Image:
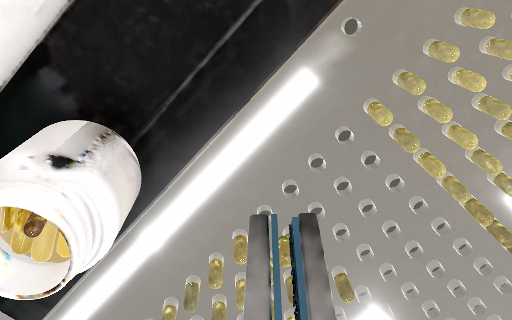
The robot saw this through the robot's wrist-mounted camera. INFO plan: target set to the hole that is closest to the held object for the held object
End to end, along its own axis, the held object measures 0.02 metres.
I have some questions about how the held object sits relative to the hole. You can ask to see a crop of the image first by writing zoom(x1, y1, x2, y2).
zoom(230, 180, 350, 300)
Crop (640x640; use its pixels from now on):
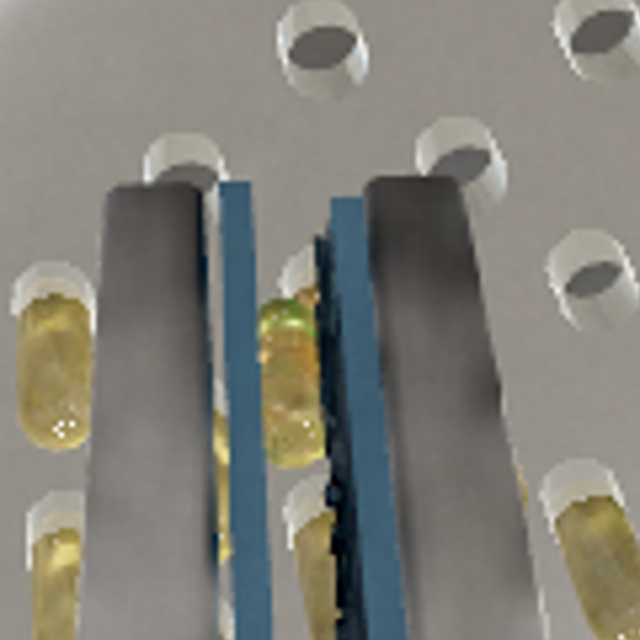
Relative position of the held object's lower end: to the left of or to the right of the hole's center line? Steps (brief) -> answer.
Leading end at [282, 325], hole at [188, 198]
Gap along the axis ≈ 22.9 mm
Pushed straight in, it lands at [251, 173]
Its miss has a component of 66.5 px right
Scale that way ≈ 12.92 px/mm
Offset = 66.5 / 12.92 = 5.1 mm
=> Right
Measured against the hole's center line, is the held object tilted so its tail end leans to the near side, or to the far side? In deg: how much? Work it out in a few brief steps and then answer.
If it were straight, the held object would be seen about 31° from end-on
It's seen about 20° from end-on
Its tail end leans 31 - 20 = 11° to the near side, so its leading end points to the far side
=> Near side, 11°
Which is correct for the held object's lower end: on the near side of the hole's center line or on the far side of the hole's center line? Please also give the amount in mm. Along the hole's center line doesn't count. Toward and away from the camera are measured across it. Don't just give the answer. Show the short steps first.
Leading end at [282, 325], hole at [188, 198]
Gap along the axis ≈ 22.9 mm
Pushed straight in, it lands at [251, 173]
Its miss has a component of 13.8 px to the near side
Scale that way ≈ 11.51 px/mm
Offset = 13.8 / 11.51 = 1.2 mm
=> Near side, 1.2 mm
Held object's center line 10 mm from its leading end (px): [287, 379]
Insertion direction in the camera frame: [-0.05, -0.35, 0.93]
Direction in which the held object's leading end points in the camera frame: [0.03, -0.18, 0.98]
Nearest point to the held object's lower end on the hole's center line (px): [211, 353]
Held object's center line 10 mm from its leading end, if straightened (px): [299, 404]
